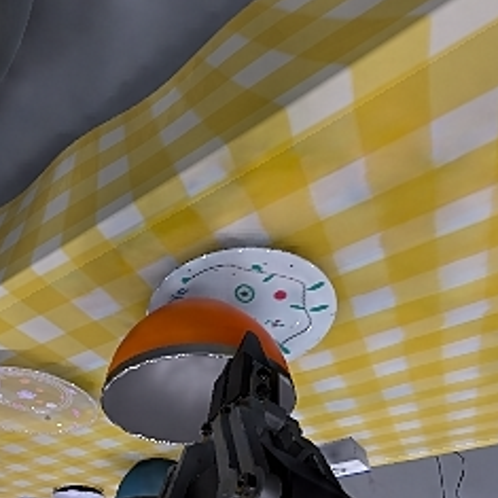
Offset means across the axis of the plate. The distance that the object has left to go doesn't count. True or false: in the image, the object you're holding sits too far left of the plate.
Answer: True

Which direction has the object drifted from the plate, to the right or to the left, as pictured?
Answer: It has drifted to the left.
